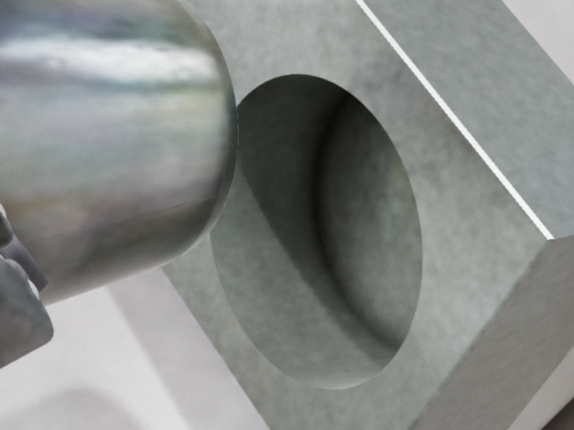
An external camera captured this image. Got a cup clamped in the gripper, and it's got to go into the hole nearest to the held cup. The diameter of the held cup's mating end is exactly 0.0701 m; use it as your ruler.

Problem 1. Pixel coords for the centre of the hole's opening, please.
(308, 233)
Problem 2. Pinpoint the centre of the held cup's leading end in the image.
(144, 121)
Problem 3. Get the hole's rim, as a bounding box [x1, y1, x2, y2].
[208, 74, 421, 389]
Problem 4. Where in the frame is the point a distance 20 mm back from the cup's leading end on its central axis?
(68, 128)
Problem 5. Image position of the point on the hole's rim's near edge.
(419, 219)
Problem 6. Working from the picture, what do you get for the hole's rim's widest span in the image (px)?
318 px
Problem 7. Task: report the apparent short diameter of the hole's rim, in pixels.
208 px
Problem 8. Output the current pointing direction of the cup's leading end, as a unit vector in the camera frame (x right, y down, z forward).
[0.70, -0.12, 0.70]
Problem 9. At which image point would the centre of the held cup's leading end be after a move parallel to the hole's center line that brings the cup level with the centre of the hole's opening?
(317, 98)
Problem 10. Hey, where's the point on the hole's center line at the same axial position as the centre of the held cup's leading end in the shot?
(139, 266)
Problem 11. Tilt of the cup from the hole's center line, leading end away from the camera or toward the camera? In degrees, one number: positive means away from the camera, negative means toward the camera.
3.1
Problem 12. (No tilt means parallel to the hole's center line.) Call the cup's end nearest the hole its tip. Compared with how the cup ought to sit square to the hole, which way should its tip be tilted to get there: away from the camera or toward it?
Toward it
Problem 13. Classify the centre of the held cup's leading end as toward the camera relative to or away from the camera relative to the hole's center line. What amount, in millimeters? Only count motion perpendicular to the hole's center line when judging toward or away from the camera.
toward, 10.5 mm
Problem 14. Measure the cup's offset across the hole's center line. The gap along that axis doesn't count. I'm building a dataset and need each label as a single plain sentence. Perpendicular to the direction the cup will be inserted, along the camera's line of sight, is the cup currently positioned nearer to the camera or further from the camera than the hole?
It is positioned nearer to the camera.
